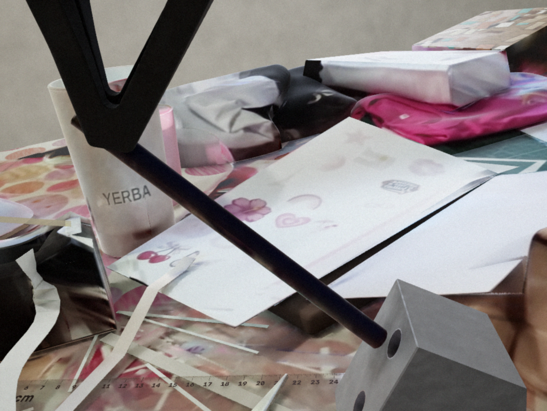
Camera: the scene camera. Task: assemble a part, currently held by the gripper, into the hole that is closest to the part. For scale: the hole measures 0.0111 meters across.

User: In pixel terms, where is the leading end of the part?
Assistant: (380, 339)

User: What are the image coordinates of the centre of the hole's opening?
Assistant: (394, 343)

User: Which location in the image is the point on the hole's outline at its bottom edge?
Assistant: (389, 357)

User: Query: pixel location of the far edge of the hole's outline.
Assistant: (389, 341)

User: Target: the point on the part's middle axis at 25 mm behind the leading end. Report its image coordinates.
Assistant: (330, 302)

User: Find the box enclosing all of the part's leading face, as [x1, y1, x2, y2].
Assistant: [372, 330, 388, 349]

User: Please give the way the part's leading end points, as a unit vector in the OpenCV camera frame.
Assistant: [0.77, 0.59, 0.23]

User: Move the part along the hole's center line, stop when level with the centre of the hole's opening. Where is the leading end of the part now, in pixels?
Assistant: (391, 343)

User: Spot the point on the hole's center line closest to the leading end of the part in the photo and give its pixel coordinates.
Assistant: (383, 339)

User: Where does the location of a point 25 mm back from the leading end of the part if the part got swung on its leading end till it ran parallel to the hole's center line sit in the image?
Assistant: (319, 316)

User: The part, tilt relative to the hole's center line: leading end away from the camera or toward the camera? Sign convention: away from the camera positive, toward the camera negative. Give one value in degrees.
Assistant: +9.7

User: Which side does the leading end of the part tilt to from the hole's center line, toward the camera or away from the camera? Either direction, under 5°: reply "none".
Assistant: away

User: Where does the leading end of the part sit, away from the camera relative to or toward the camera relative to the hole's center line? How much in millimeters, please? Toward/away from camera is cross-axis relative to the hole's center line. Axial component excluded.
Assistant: 2.9 mm away
